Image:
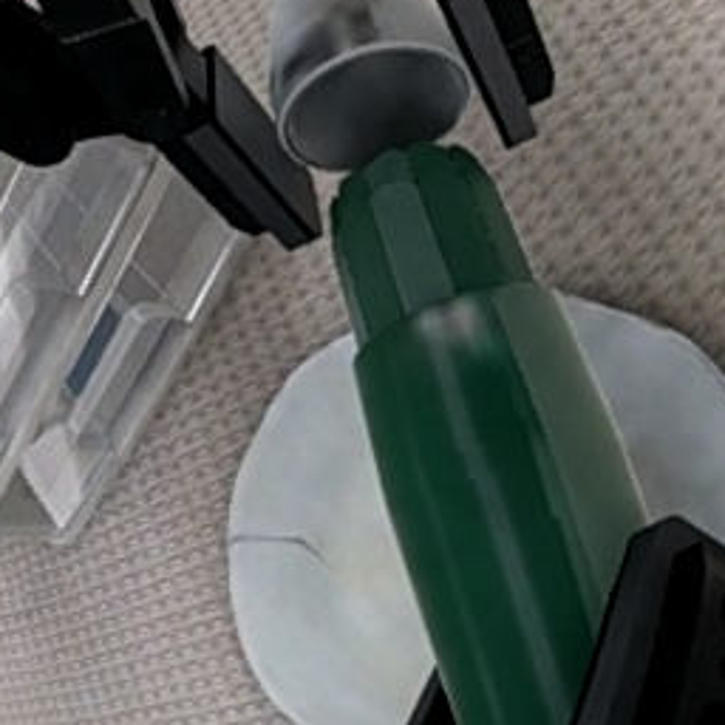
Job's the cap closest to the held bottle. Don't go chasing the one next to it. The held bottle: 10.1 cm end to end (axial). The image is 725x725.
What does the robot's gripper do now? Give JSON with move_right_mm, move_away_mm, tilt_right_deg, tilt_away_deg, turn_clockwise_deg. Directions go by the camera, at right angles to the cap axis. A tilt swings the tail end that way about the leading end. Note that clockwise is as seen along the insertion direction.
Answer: {"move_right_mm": -0.4, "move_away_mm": -7.6, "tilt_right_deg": 0, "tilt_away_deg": -1, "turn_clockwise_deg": 0}

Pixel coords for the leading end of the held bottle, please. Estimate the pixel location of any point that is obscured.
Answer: (405, 189)

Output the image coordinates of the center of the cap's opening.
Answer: (378, 114)

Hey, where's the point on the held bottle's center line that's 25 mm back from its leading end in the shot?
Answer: (445, 305)

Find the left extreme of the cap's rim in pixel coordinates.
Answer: (292, 144)

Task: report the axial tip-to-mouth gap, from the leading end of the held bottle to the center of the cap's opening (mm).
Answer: 12.9 mm

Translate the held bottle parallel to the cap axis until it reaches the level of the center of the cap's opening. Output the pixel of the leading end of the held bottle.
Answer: (387, 136)

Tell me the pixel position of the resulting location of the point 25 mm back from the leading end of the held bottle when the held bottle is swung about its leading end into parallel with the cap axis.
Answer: (444, 305)

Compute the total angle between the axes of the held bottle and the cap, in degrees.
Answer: 1°
